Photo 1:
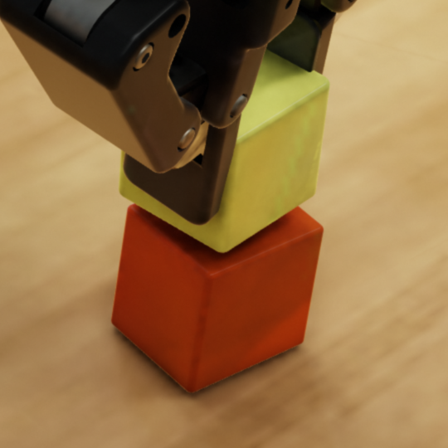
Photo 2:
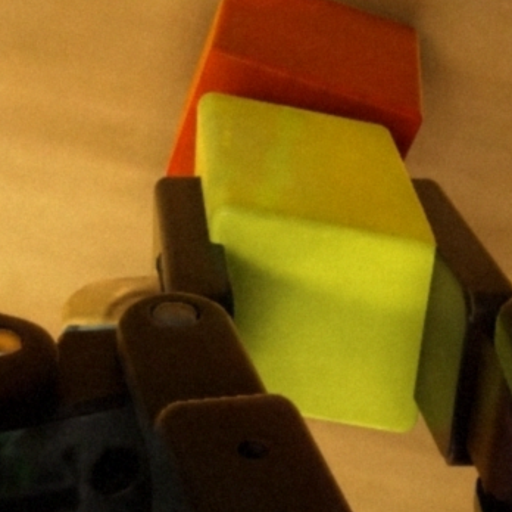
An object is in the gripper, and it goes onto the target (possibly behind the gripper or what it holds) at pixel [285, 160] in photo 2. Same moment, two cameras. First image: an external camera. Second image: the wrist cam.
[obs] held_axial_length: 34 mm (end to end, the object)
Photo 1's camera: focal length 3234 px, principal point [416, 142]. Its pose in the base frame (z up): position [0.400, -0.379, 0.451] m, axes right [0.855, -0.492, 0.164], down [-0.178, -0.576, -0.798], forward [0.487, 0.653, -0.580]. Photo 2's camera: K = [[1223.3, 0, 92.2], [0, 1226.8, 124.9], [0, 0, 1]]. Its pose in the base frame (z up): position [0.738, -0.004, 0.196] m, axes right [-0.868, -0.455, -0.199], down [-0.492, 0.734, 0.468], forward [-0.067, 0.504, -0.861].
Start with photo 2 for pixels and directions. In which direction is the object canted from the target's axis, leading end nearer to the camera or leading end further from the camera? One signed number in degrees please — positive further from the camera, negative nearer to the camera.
3
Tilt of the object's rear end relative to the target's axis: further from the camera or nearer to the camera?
Nearer
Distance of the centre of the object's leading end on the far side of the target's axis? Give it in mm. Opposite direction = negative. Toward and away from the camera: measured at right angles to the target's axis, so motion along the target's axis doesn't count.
2.7
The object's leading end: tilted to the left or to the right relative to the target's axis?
Left
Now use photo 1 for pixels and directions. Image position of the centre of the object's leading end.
[217, 193]
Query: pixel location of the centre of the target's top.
[227, 215]
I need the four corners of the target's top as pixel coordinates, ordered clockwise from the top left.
[124, 203], [243, 157], [328, 227], [209, 277]
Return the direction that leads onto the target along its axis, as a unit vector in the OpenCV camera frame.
[-0.16, 0.80, 0.58]
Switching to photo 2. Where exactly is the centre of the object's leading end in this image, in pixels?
[287, 193]
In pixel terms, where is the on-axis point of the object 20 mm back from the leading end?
[305, 265]
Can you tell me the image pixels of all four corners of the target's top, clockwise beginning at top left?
[211, 44], [427, 117], [354, 268], [155, 199]
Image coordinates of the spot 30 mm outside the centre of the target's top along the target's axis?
[270, 274]
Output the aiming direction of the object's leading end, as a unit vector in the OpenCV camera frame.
[0.02, -0.44, 0.90]
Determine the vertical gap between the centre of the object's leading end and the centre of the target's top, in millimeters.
5.0
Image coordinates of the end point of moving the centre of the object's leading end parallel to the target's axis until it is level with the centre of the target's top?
[289, 176]
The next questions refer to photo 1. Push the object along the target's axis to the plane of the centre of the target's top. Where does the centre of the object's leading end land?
[214, 211]
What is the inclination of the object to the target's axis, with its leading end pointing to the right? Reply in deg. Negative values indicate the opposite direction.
3
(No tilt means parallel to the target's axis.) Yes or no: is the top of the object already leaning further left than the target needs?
yes
